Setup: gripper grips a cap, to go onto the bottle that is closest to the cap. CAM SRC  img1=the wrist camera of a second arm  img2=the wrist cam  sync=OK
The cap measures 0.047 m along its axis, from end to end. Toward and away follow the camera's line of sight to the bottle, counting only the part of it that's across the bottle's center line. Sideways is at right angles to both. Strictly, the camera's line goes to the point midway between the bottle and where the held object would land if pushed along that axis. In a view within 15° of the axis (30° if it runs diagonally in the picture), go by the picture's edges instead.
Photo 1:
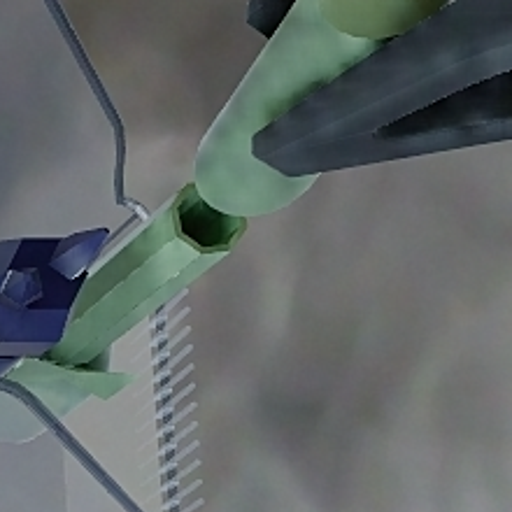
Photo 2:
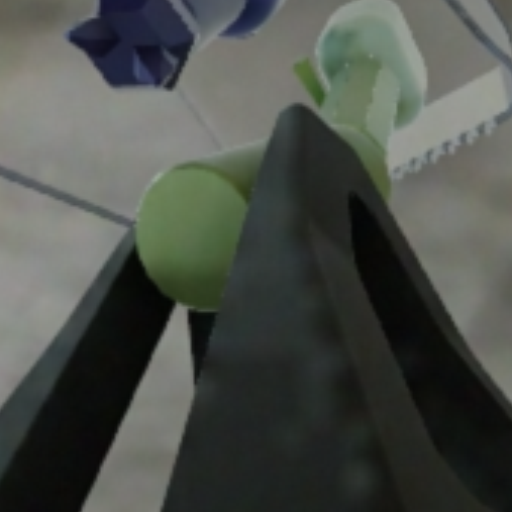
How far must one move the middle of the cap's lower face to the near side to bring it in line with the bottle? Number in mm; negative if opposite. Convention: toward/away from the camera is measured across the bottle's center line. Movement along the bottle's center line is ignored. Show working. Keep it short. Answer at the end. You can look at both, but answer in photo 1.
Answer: Photo 1: leading end at (256, 161), bottle at (208, 216)
Photo 2: leading end at (332, 182), bottle at (344, 162)
Let g be the gap along the axis, d the offset away from photo 1's camera, and s the offset downward in photo 1
s ≈ -2.2 mm
In photo 1 it looks 10.0 mm out along the axis: 0.73 g + 0.69 d = 10.0
In photo 2 it looks -1.0 mm across the axis (right is positive): 1.0 d - 0.06 s = -1.0
Solving: g = 14.8 mm, d = -1.1 mm
Answer: -1.1
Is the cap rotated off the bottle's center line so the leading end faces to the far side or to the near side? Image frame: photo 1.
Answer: Far side
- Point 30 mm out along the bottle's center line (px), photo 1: (338, 108)
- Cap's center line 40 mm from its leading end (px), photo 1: (362, 13)
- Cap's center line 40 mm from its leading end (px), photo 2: (221, 227)
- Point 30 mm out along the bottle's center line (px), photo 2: (323, 238)
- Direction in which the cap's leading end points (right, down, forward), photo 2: [0.48, -0.06, 0.87]
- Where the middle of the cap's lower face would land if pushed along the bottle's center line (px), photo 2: (342, 150)
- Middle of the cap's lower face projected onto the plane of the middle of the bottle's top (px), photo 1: (197, 211)
